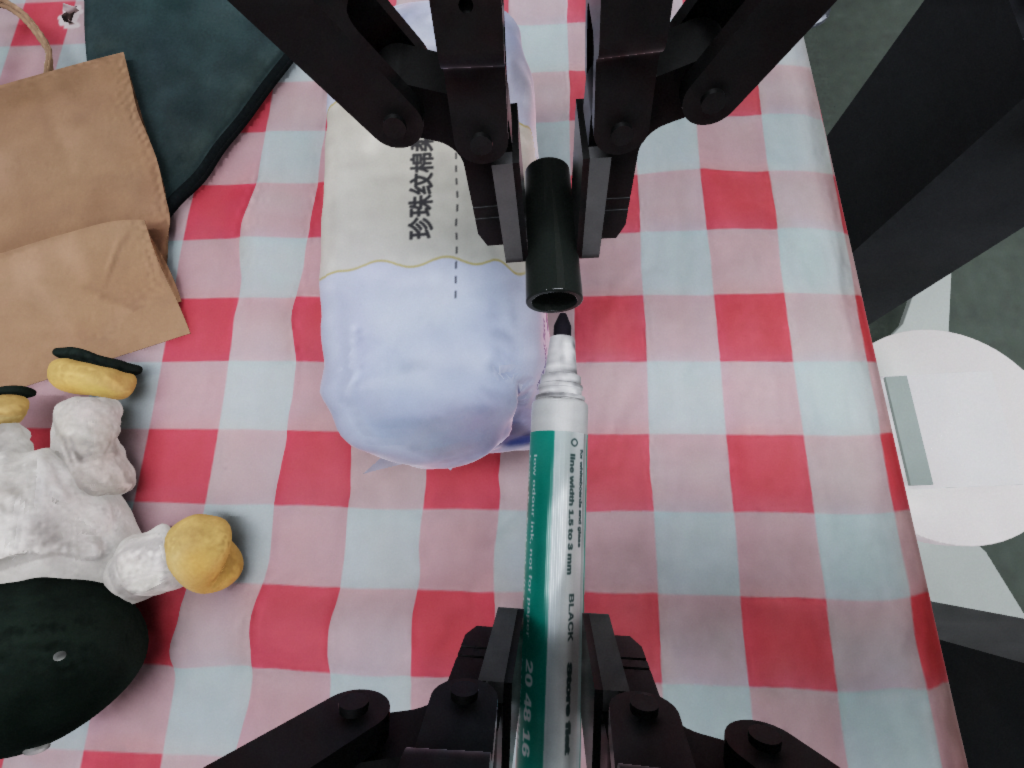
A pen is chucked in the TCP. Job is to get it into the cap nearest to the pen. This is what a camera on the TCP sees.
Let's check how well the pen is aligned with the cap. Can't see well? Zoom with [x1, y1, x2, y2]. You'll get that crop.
[480, 260, 620, 400]
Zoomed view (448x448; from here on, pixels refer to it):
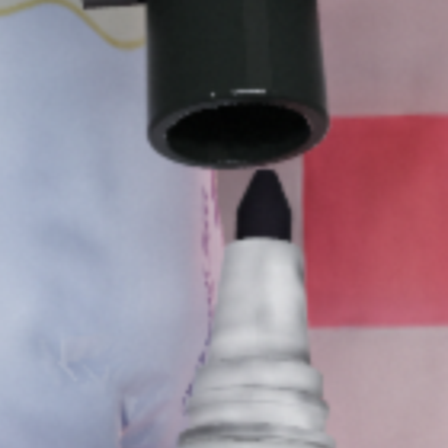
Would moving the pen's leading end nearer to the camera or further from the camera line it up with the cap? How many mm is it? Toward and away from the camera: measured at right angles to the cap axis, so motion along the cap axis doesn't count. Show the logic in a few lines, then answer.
Leading end at x=265, y=170, cap at x=238, y=134
Gap along the axis ≈ 1.8 mm
Pushed straight in, it lands at x=264, y=151
Its miss has a component of 19.0 px further from the camera
Scale that way ≈ 4.44 px/mm
Offset = 19.0 / 4.44 = 4.3 mm
Answer: 4.3 mm nearer
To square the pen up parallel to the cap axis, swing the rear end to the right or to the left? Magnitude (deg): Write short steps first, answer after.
Leading end at x=265, y=170
20 mm back along its center line: x=258, y=384
If it were straight, that would be at x=278, y=381
The difference has a component of 20.2 px to the left
At about 11.39 px/mm, that's 20.2 / 11.39 = 1.8 mm
Its rear end leans asin(1.8 / 20) = 5° that way, so its leading end points to the right
Answer: 5 deg right
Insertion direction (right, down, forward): [-0.03, -0.96, 0.26]
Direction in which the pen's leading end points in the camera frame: [0.05, -0.97, 0.22]
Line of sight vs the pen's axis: 70 deg
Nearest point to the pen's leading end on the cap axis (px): x=239, y=153
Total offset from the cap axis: 4.8 mm
